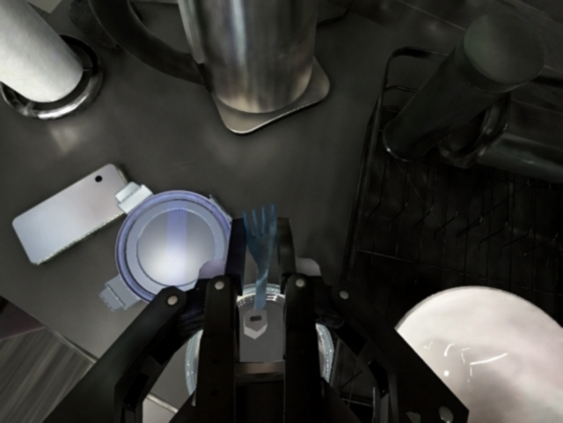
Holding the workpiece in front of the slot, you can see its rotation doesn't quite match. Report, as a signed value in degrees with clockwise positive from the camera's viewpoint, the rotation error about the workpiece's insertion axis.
-15 degrees

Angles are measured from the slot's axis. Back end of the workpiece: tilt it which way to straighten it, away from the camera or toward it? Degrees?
Away from the camera, 2°

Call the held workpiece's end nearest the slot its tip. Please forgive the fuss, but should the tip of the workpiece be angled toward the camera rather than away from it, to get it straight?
Yes

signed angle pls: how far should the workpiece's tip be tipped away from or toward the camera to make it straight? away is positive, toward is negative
-2°

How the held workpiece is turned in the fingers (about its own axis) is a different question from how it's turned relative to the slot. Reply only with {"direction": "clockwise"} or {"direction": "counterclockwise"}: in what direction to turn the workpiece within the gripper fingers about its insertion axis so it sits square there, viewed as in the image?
{"direction": "clockwise"}

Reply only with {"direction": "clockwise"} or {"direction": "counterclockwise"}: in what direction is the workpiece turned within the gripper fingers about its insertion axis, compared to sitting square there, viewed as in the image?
{"direction": "counterclockwise"}

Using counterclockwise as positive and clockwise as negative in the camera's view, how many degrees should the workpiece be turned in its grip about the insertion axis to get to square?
-21°

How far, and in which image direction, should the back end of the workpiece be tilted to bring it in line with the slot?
4° to the right

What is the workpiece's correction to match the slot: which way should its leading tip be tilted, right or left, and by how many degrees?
Left, 4 degrees

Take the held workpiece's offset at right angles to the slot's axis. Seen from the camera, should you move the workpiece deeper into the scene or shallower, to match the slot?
Shallower

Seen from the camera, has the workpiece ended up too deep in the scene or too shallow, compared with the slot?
Too deep

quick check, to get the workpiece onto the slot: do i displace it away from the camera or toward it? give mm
toward the camera, 3.6 mm
